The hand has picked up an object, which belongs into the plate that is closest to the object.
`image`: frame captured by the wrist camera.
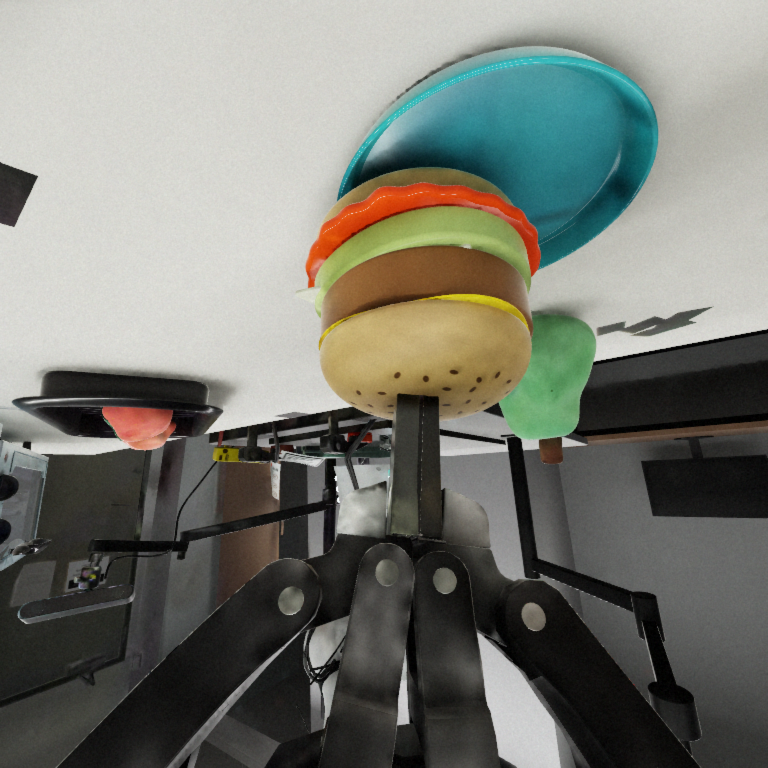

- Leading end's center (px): (412, 247)

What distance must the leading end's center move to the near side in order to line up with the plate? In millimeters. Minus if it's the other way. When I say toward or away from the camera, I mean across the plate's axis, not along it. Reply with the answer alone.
2.3

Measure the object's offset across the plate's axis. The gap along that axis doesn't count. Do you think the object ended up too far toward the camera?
No

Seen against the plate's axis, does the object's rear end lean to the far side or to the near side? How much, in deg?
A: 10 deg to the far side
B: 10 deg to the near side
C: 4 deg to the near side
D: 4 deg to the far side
C

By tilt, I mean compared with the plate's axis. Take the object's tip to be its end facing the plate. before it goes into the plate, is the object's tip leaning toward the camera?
no
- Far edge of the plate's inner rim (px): (478, 286)
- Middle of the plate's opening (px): (480, 218)
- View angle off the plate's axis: 54 deg

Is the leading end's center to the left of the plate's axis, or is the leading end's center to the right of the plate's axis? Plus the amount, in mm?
Left, 24.4 mm

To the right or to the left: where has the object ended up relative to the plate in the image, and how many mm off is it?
To the left, 24.4 mm
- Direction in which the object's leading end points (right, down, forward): [-0.04, -0.95, 0.30]
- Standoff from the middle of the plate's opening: 4.5 mm
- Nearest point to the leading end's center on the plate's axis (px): (482, 230)
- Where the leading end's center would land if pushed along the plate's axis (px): (412, 236)
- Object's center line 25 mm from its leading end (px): (417, 308)
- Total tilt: 4 deg
